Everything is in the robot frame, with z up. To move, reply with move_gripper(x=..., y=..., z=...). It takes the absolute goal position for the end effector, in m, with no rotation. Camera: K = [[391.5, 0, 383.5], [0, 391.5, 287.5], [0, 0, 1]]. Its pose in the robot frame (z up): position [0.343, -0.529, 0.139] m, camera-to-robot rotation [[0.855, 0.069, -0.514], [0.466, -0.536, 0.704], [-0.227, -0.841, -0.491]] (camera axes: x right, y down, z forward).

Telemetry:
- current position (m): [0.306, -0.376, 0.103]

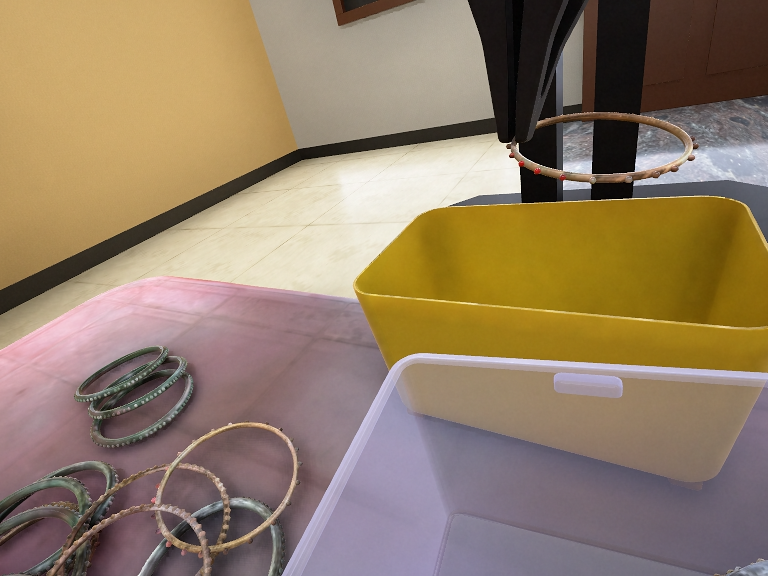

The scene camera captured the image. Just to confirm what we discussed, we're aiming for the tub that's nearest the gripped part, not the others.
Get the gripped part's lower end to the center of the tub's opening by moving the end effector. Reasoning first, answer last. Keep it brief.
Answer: Now at [0.306, -0.376, 0.103]
Move by [-0.016, -0.018, -0.029]
x: 0.306 - 0.016 = 0.290
y: -0.376 - 0.018 = -0.394
z: 0.103 - 0.029 = 0.074
=> move_gripper(x=0.290, y=-0.394, z=0.074)
